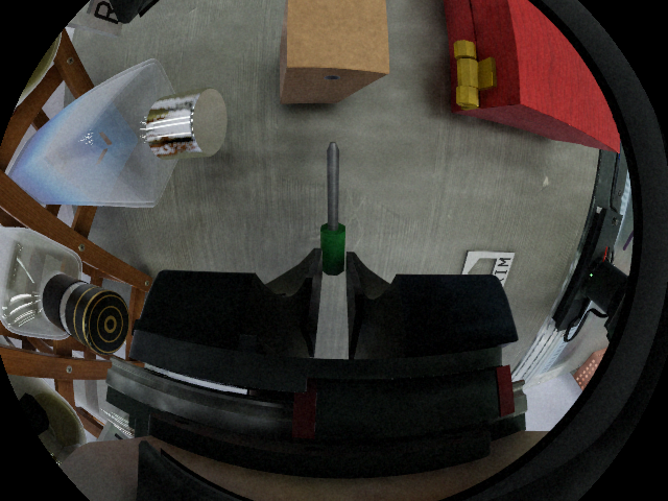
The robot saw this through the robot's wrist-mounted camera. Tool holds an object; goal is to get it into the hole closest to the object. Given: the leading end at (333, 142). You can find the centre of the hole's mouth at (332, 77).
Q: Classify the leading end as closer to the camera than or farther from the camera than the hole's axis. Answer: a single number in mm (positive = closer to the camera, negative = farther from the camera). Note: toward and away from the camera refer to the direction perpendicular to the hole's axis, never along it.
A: 0
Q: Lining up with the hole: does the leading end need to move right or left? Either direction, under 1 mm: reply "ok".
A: ok
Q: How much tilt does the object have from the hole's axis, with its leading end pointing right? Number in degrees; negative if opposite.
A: +0.9
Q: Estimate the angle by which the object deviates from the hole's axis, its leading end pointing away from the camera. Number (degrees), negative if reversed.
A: -11.8
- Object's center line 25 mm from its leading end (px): (333, 189)
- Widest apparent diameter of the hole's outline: 15 px
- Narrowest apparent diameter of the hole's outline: 4 px
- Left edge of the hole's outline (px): (324, 77)
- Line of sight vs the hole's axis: 74.1°
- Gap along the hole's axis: 32 mm
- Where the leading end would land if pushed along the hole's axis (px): (332, 77)
